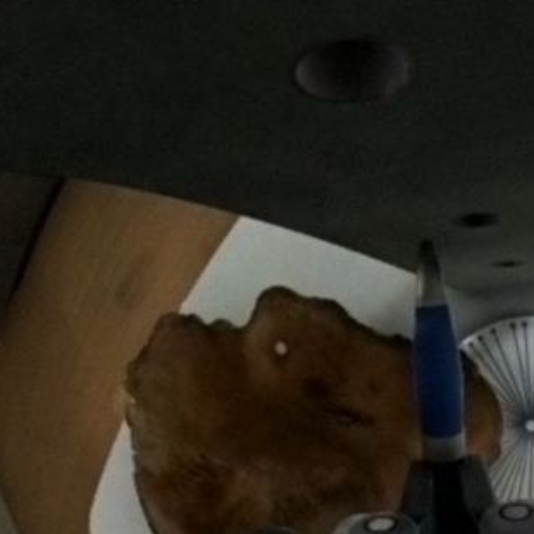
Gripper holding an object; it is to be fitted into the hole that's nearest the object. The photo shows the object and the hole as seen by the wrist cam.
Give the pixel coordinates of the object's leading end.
[425, 240]
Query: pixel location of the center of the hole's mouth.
[477, 220]
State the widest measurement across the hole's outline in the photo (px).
46
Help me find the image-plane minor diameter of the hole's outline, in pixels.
13
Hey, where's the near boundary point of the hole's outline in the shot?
[478, 213]
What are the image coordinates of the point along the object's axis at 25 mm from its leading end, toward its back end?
[435, 348]
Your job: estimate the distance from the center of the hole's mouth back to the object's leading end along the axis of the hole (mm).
1
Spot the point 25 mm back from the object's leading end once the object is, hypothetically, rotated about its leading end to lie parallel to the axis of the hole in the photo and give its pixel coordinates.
[434, 349]
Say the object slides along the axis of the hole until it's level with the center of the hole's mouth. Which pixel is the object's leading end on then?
[425, 234]
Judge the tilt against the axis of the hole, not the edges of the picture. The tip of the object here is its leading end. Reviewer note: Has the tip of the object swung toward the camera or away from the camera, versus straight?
The tip has swung 7° toward the camera.
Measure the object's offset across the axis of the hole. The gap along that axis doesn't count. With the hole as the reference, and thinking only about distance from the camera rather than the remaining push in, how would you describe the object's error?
Further from the camera than the target
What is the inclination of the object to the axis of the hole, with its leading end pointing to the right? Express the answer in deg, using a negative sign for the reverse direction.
0
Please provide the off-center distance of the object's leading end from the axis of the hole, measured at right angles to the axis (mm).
14
